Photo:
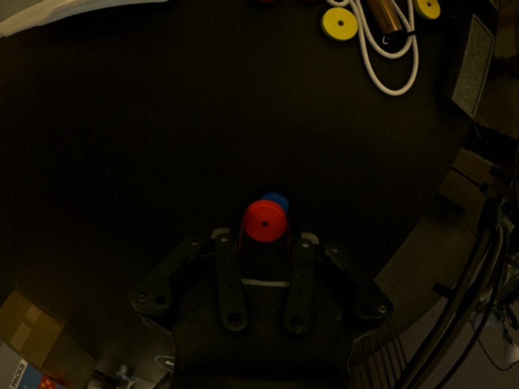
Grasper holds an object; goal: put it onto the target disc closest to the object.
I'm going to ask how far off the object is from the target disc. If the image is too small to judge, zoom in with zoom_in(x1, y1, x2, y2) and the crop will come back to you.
zoom_in(200, 130, 340, 270)
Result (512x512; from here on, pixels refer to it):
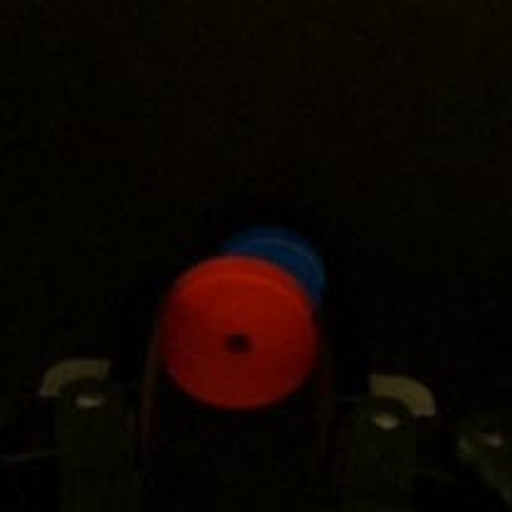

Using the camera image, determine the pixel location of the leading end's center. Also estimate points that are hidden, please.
[238, 322]

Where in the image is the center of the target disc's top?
[267, 289]

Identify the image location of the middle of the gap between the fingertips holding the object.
[238, 318]

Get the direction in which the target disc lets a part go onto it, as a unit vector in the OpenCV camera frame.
[0.03, -0.47, 0.88]

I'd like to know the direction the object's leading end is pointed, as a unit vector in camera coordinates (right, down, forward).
[0.03, -0.44, 0.90]

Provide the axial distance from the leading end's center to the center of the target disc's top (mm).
59.4 mm

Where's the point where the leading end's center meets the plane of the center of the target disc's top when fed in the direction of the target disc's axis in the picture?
[240, 208]

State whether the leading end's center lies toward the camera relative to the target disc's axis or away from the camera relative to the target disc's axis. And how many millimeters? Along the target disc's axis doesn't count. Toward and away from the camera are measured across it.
Toward, 27.6 mm

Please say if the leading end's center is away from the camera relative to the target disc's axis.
No
